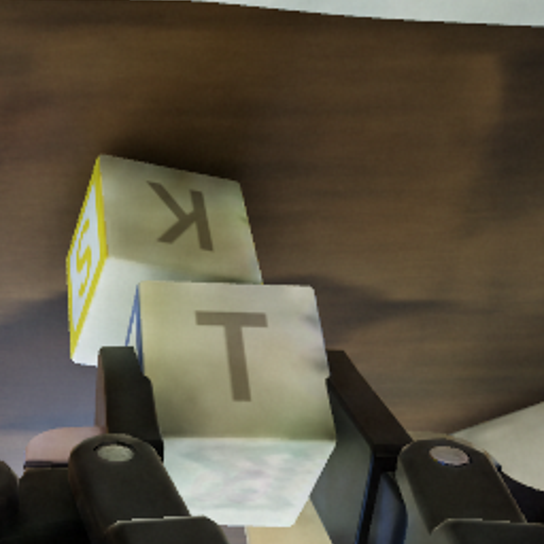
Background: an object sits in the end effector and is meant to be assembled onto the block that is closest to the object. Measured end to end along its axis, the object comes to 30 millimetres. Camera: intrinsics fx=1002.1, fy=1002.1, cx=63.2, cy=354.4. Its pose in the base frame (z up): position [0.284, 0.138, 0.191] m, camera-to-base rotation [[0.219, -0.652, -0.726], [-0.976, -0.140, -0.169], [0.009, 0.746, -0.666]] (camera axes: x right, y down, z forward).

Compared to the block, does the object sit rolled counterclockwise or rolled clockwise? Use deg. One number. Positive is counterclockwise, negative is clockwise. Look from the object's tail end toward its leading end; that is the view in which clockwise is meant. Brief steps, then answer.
Across its leading end, its midline runs from (126, 331) to (291, 337)
Matched to the block, that would run from (128, 323) to (287, 344)
So it's rolled about 9° counterclockwise
Answer: 9

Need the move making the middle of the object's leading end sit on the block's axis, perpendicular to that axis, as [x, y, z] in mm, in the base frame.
[-5.0, 6.6, 0.0]

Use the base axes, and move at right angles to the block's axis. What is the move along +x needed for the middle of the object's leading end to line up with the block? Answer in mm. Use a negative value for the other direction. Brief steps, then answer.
Move right ≈ -8.0 mm, along [0.38, -0.92, 0.00]
Move to the far side ≈ 2.0 mm, along [-0.92, -0.38, 0.00]
x: -8.0 × 0.38 + 2.0 × -0.92 = -4.9 mm
Answer: -4.9

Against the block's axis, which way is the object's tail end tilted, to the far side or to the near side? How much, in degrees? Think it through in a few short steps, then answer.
If it were straight, the object would be seen about 48° from end-on
It's seen about 54° from end-on
Its tail end leans 54 - 48 = 6° to the far side, so its leading end points to the near side
Answer: 6° to the far side

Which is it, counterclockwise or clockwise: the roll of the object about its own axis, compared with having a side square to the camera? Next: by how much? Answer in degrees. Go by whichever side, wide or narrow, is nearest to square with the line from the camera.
15° clockwise

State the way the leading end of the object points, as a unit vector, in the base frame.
[0.11, 0.02, -0.99]

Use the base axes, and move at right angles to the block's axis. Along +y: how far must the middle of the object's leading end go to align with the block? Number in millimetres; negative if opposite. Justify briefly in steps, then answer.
Move right ≈ -8.0 mm, along [0.38, -0.92, 0.00]
Move to the far side ≈ 2.0 mm, along [-0.92, -0.38, 0.00]
y: -8.0 × -0.92 + 2.0 × -0.38 = 6.6 mm
Answer: 6.6

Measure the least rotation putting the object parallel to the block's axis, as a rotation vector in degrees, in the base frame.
[-1, 6, 0]
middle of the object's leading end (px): (209, 334)
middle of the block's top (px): (163, 326)
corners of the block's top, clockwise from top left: (106, 256), (267, 282), (212, 387), (68, 366)
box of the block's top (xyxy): [68, 256, 267, 387]
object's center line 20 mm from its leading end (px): (220, 430)
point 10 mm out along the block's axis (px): (167, 367)
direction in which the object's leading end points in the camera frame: [-0.01, -0.81, 0.58]

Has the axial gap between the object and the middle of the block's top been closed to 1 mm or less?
no
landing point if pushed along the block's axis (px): (206, 313)
